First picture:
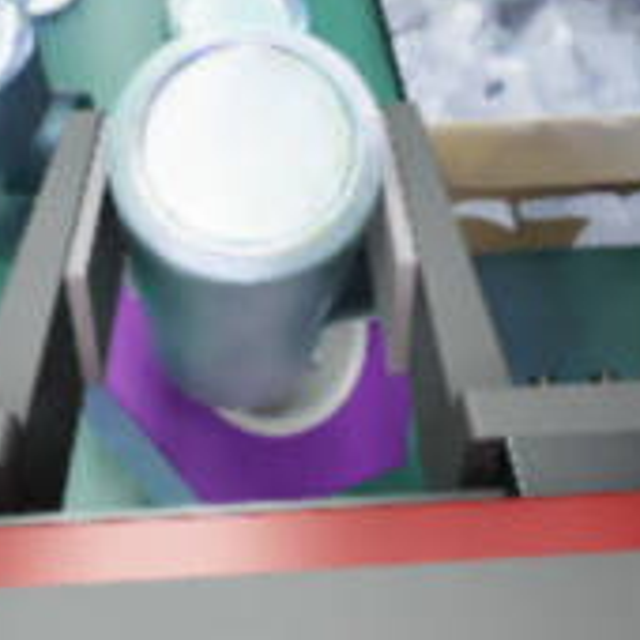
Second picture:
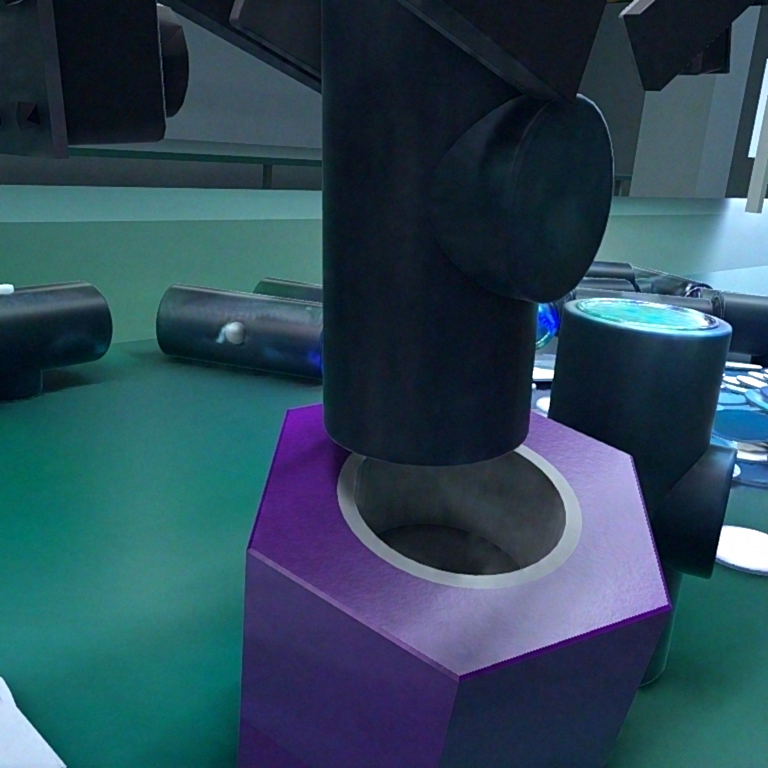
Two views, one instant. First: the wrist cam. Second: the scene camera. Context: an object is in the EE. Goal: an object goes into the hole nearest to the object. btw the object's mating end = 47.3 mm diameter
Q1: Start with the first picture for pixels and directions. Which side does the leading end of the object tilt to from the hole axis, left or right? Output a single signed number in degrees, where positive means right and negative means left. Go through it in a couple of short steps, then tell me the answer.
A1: Leading end at (236, 311)
50 mm back along its center line: (240, 251)
If it were straight, that would be at (294, 272)
The difference has a component of 52.4 px left
At about 4.27 px/mm, that's 52.4 / 4.27 = 12.3 mm
Its back end leans asin(12.3 / 50) = 14° that way, so its leading end points right
Final answer: 14
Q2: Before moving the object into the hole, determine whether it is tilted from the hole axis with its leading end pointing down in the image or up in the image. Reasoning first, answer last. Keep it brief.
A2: Leading end at (236, 311)
50 mm back along its center line: (240, 251)
If it were straight, that would be at (294, 272)
The difference has a component of 18.0 px up in the image
At about 4.69 px/mm, that's 18.0 / 4.69 = 3.8 mm
Its back end leans asin(3.8 / 50) = 4° that way, so its leading end points down in the image
Final answer: Down
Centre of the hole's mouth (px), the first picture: (275, 320)
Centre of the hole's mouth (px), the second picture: (459, 496)
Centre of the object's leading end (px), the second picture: (425, 428)
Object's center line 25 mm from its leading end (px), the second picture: (429, 324)
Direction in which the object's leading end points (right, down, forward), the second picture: [-0.02, 0.94, 0.34]
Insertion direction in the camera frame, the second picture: [-0.11, 0.83, 0.55]
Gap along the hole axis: 10.2 mm
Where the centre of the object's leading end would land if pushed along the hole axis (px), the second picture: (419, 462)
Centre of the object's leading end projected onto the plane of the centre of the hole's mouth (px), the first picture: (227, 318)
